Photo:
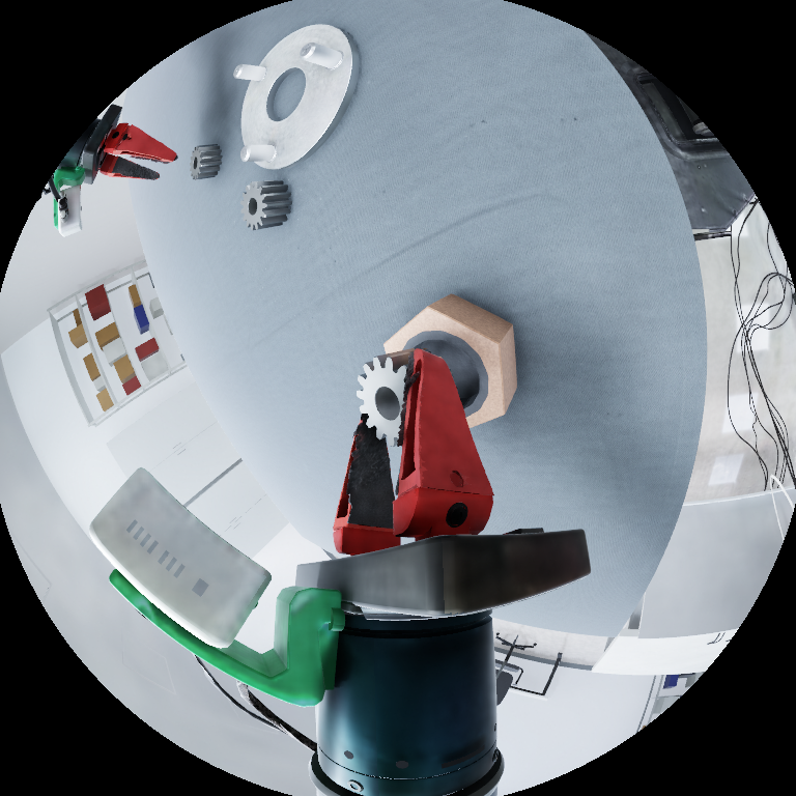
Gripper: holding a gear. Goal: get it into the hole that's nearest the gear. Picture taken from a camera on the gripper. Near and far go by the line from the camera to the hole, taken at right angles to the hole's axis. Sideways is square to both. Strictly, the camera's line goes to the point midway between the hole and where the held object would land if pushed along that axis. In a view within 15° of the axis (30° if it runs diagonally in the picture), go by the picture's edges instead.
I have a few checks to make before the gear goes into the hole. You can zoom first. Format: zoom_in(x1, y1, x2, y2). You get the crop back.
zoom_in(350, 310, 530, 490)
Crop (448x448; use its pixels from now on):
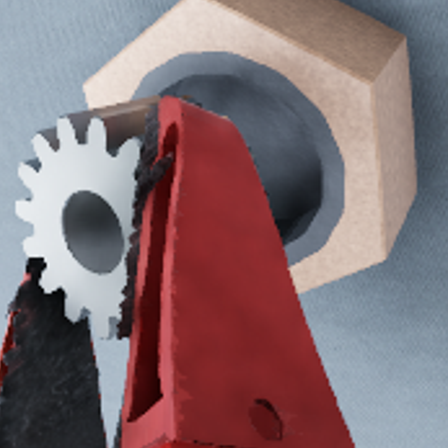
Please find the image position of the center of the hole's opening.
(227, 167)
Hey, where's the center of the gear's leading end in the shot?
(180, 197)
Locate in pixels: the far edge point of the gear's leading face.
(127, 250)
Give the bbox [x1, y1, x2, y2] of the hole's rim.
[141, 74, 322, 252]
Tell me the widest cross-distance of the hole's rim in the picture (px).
202
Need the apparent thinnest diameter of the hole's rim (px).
157
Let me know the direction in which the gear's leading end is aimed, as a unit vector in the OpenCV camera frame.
[0.67, -0.26, 0.69]
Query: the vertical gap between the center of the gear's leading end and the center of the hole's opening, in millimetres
17.8
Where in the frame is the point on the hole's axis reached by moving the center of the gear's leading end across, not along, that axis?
(189, 207)
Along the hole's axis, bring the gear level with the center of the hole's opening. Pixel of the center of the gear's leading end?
(219, 158)
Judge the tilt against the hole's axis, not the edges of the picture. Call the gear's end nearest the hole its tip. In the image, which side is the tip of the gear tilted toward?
Right
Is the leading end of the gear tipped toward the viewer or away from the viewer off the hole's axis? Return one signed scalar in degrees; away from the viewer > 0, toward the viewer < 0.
4
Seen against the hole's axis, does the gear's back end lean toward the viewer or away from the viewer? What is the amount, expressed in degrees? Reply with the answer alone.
4° toward
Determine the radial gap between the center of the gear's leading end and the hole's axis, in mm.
2.8
